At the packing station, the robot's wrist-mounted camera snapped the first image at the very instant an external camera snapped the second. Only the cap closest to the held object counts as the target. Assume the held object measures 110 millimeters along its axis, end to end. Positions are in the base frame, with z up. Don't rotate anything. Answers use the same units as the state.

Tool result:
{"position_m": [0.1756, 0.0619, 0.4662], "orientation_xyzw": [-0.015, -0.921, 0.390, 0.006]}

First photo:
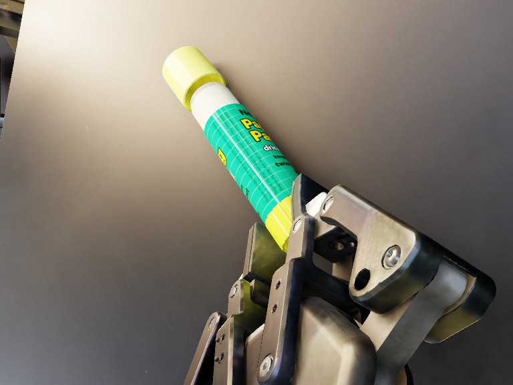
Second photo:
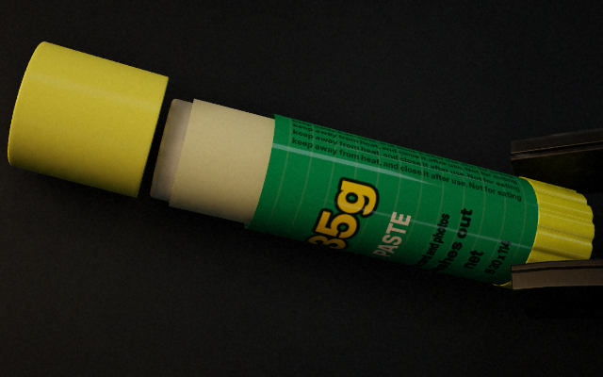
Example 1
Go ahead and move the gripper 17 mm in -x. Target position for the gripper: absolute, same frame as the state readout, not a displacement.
[0.1586, 0.0619, 0.4662]
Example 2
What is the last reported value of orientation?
[-0.015, -0.921, 0.390, 0.006]
